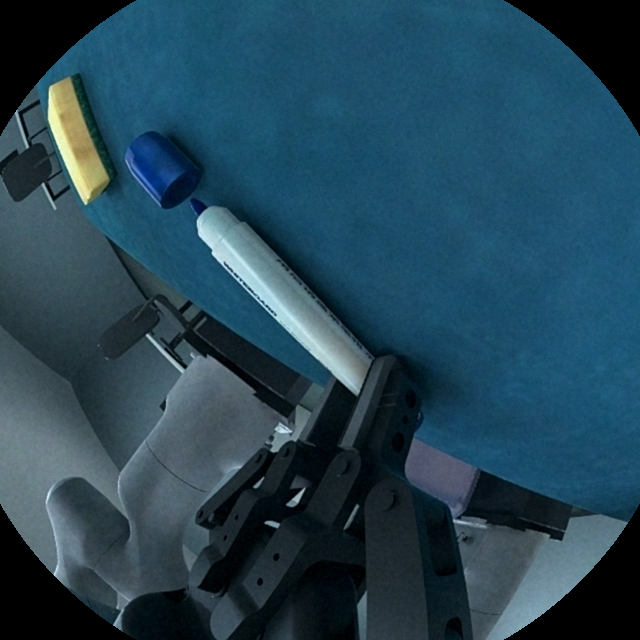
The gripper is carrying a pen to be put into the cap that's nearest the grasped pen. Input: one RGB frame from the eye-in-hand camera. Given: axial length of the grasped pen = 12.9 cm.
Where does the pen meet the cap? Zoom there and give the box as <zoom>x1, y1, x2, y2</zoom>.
<zoom>140, 140, 260, 260</zoom>
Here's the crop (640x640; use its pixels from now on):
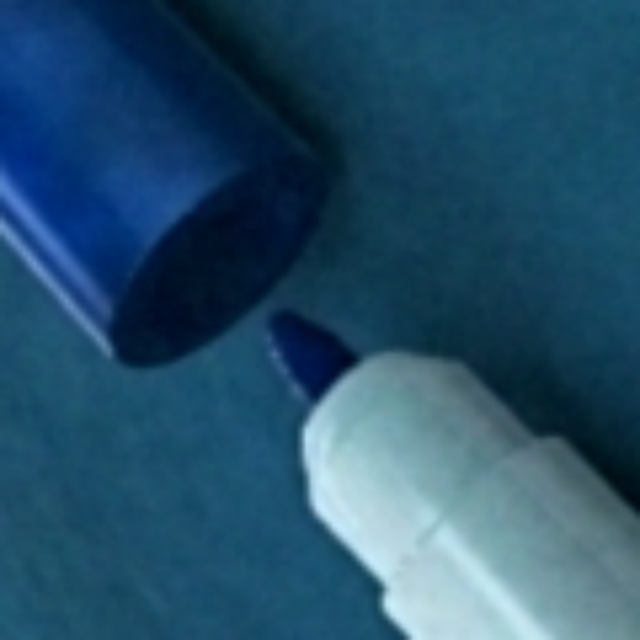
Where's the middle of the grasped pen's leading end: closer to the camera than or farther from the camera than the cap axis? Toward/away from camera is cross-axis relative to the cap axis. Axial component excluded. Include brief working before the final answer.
Leading end at [276, 319], cap at [223, 266]
Gap along the axis ≈ 7.1 mm
Pushed straight in, it lands at [215, 254]
Its miss has a component of 14.2 px closer to the camera
Scale that way ≈ 6.18 px/mm
Offset = 14.2 / 6.18 = 2.3 mm
=> Closer
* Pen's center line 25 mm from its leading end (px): [523, 576]
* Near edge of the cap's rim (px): [193, 234]
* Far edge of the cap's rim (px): [250, 295]
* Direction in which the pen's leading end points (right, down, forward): [-0.67, -0.69, -0.26]
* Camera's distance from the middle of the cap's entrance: 10.0 cm
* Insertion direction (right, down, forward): [-0.66, -0.69, -0.28]
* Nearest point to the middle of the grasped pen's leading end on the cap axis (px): [283, 330]
